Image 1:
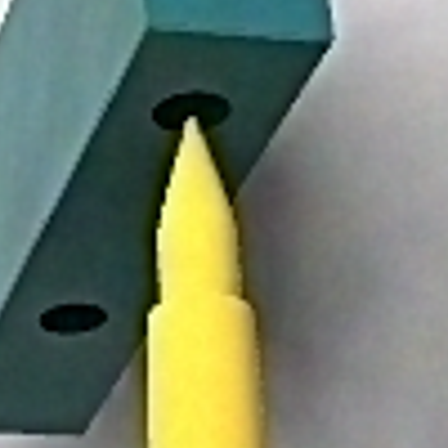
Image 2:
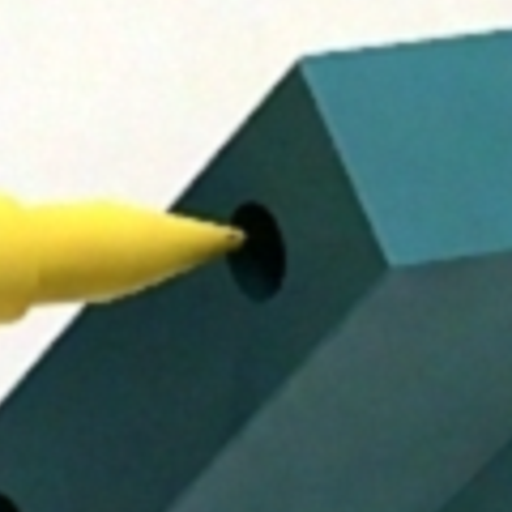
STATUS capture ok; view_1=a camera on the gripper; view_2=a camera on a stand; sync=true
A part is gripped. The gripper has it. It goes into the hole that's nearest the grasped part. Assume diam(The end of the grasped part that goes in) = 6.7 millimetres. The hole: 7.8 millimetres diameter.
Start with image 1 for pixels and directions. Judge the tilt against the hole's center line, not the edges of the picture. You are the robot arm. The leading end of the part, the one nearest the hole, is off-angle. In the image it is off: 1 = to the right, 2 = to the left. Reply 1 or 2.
1
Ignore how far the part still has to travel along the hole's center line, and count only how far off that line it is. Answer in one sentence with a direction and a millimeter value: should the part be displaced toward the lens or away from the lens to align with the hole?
It should be displaced 1.6 mm away from the lens.
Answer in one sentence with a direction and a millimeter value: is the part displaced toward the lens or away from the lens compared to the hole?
It is displaced 1.6 mm toward the lens.
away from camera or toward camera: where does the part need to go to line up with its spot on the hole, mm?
away from camera, 1.6 mm
